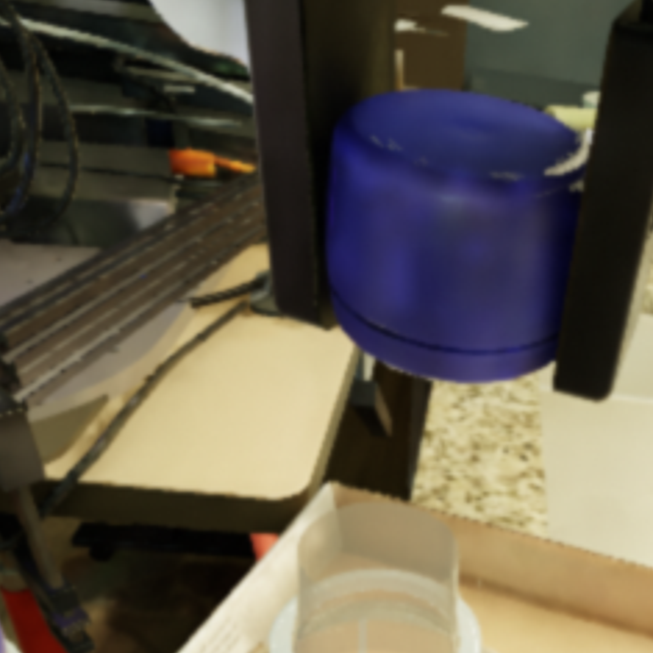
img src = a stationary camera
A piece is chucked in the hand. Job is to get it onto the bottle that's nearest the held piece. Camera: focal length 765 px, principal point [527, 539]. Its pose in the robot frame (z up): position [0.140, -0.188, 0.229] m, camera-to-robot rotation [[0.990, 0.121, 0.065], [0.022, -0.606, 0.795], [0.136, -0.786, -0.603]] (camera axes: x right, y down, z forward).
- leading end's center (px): [455, 316]
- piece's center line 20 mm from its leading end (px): [470, 148]
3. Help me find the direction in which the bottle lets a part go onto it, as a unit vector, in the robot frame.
[0.00, 0.00, -1.00]
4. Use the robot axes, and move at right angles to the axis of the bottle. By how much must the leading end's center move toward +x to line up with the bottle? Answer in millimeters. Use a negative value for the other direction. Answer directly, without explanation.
-8
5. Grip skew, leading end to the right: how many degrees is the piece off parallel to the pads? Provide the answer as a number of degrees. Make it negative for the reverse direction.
-1.8
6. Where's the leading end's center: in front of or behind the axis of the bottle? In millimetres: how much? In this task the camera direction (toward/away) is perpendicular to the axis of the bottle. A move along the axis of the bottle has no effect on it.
behind, 4 mm
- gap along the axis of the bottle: 34 mm
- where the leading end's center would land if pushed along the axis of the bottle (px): [437, 532]
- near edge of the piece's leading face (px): [455, 387]
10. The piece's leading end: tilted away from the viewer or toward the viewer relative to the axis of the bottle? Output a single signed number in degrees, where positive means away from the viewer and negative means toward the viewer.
8.6
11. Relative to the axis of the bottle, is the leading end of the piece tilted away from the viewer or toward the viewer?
away
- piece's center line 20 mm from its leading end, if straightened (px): [469, 139]
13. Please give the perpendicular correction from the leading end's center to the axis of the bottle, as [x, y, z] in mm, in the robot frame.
[-7.8, -5.2, 0.0]
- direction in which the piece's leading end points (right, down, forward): [-0.15, 0.68, 0.71]
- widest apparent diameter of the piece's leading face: 240 px
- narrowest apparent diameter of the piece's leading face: 125 px
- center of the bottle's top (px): [379, 547]
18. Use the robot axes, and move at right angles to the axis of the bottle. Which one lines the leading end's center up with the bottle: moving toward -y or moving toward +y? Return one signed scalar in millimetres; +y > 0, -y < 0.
-5
